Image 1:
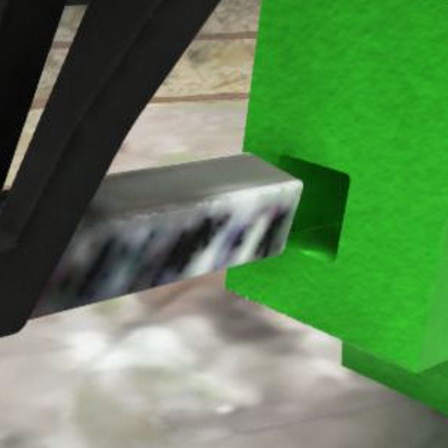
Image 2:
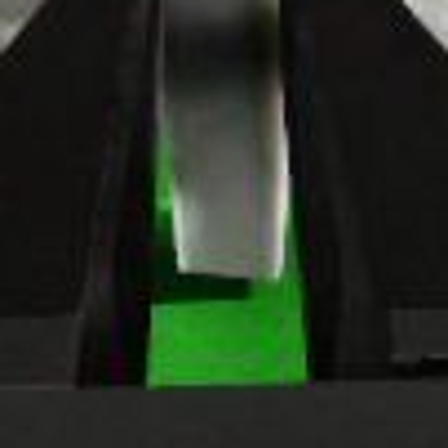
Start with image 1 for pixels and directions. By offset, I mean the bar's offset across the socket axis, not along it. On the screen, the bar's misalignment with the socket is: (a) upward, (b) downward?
(a) upward
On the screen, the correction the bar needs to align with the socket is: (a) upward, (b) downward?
(b) downward
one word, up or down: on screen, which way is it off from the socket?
up
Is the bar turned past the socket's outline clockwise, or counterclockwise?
clockwise
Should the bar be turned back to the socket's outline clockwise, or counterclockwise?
counterclockwise
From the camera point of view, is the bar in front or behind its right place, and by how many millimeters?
Behind, 5.2 mm
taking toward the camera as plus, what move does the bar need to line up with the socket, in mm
+5.2 mm
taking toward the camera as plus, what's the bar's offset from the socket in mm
-5.2 mm
